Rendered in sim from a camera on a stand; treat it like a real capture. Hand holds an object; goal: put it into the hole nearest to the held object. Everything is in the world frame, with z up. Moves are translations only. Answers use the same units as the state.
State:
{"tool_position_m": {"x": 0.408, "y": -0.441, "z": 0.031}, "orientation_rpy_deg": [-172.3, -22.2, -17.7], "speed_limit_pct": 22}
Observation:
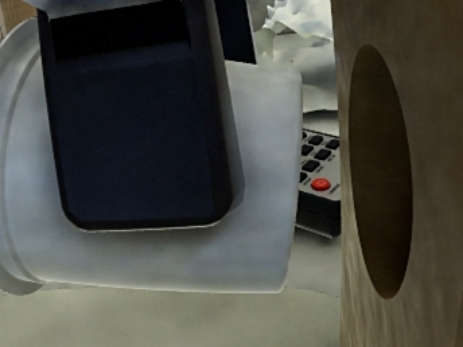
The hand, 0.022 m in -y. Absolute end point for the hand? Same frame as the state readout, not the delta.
{"x": 0.408, "y": -0.463, "z": 0.031}
